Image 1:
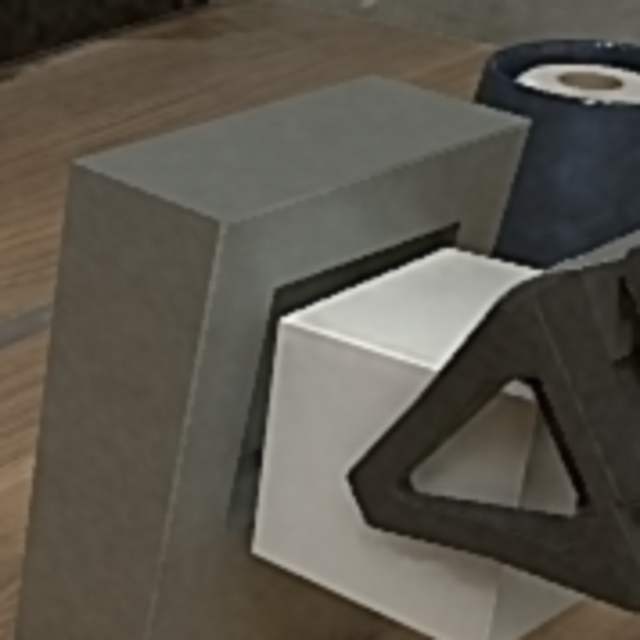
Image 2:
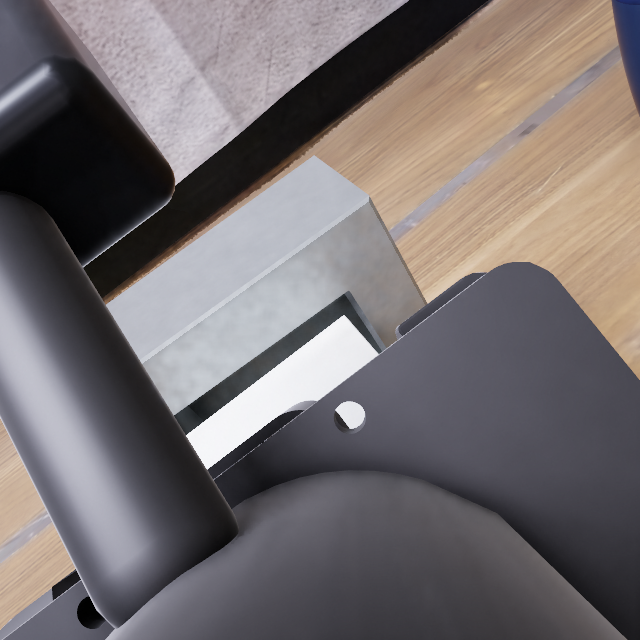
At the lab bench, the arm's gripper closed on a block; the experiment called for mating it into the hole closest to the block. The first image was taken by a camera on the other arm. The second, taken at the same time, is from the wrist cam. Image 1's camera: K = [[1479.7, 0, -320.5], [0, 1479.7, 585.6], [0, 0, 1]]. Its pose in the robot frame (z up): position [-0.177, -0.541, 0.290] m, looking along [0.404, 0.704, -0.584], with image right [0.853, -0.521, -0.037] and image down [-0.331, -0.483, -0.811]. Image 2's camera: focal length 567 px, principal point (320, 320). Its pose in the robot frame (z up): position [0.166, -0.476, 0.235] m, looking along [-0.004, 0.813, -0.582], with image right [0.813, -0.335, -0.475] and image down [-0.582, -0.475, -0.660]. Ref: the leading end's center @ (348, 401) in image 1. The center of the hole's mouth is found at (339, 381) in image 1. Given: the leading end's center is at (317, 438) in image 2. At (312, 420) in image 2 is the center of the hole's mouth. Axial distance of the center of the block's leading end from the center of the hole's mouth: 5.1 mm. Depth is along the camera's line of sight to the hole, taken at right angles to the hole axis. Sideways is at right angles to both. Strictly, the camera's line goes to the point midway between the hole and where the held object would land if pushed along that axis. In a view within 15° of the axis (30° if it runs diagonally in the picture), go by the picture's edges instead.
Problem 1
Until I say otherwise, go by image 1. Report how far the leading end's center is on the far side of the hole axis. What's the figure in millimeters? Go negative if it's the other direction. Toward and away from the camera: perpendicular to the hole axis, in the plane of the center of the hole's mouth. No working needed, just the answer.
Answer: -0.1
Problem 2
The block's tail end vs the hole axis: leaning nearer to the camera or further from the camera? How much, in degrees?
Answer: 2 degrees nearer
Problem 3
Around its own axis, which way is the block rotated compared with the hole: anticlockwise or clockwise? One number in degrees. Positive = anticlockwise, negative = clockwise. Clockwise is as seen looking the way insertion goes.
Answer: 1
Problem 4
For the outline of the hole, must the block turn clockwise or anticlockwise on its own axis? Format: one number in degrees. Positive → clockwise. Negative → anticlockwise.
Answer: 1
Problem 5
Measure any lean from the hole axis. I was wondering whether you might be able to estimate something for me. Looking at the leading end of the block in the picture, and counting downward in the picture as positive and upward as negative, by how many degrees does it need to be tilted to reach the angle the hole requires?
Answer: -5°
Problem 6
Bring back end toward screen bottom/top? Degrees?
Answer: Toward screen bottom, 5°
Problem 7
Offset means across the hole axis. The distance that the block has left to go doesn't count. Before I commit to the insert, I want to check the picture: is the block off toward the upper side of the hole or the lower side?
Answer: It's off toward the lower side in the picture.
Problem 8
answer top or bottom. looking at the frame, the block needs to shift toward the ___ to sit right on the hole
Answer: top
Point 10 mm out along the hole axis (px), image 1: (372, 396)
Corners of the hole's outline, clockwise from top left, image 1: (274, 288), (461, 220), (393, 459), (221, 536)
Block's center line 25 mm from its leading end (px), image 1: (436, 433)
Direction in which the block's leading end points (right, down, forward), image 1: [-0.53, -0.40, 0.75]
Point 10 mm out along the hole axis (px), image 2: (322, 439)
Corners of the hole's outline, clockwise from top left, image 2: (164, 422), (349, 290), (432, 419), (283, 526)
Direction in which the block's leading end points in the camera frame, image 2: [-0.31, -0.40, 0.86]
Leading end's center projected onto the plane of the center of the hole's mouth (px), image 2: (312, 429)
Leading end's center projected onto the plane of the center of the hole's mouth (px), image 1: (331, 394)
